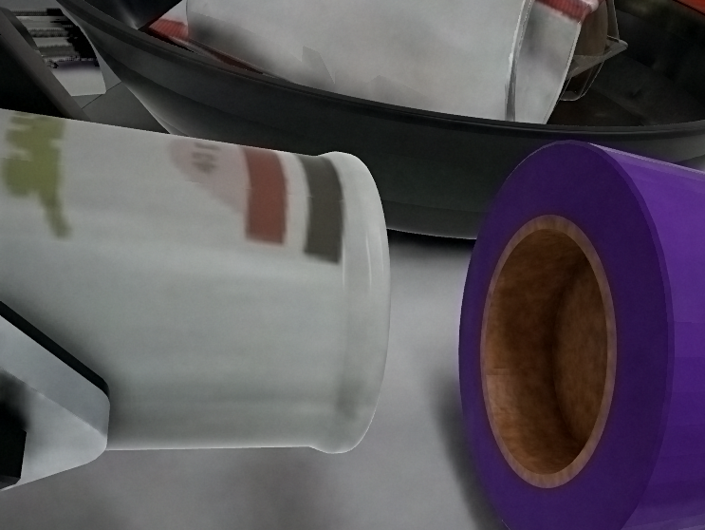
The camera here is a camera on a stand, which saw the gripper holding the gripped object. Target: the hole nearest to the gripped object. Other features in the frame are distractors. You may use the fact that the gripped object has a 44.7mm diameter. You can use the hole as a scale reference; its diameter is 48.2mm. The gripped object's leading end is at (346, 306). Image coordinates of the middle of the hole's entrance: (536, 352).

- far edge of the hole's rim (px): (485, 348)
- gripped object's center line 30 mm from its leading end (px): (97, 290)
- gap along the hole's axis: 38.0 mm
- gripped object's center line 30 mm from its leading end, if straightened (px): (97, 292)
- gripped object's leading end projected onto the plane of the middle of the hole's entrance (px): (557, 318)
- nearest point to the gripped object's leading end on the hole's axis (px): (334, 348)

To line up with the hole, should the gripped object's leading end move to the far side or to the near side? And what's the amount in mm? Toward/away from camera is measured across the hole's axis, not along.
far side, 7.6 mm

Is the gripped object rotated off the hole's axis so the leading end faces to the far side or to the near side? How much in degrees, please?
far side, 1°

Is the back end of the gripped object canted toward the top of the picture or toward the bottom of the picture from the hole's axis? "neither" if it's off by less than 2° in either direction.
neither
